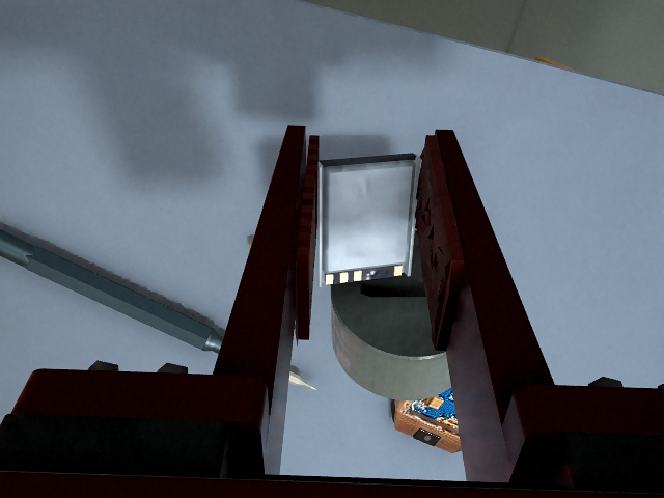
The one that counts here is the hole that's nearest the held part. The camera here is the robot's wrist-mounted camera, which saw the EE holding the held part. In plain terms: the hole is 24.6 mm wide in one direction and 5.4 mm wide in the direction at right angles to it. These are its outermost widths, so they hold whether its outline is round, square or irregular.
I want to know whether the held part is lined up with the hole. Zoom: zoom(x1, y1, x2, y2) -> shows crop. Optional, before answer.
zoom(200, 50, 540, 390)
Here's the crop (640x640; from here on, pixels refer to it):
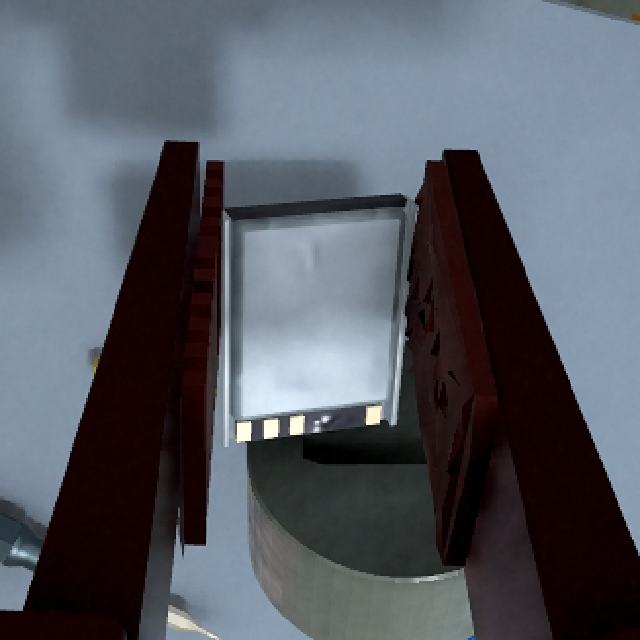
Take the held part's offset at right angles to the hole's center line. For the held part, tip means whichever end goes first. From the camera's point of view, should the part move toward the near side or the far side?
Toward the far side.
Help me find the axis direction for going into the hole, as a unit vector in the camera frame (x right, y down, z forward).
[0.01, 0.63, 0.77]
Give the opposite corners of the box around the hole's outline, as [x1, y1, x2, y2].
[302, 432, 488, 465]
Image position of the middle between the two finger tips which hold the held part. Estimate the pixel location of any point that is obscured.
(315,232)
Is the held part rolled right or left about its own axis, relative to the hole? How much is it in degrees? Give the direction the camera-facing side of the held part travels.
15.4 deg right
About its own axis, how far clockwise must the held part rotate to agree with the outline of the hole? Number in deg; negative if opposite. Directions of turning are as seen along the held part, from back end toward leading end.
15.4
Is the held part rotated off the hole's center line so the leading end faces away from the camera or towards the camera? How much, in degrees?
22.0 deg towards
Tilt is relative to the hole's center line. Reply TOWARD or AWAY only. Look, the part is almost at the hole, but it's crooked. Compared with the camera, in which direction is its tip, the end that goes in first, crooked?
TOWARD
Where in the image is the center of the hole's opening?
(394,448)
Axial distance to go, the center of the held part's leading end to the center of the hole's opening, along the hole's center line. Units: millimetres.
6 mm
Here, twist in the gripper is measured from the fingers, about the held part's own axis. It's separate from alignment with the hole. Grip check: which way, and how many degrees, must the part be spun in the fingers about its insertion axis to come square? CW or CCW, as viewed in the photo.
CW 16.3°
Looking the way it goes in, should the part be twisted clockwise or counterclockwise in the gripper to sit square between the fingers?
It should be twisted clockwise in the gripper.
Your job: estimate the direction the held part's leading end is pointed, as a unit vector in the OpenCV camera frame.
[-0.01, 0.88, 0.48]
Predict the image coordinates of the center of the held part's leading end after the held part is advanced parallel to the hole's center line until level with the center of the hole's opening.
(306,458)
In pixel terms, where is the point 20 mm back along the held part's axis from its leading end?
(314,291)
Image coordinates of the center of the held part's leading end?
(307,432)
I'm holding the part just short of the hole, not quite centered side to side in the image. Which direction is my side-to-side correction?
Rightward.
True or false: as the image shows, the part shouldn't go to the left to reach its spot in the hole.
True
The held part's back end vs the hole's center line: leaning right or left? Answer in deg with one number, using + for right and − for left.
-1.6
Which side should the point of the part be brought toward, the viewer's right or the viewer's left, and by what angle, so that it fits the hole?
The viewer's left, 1.6°
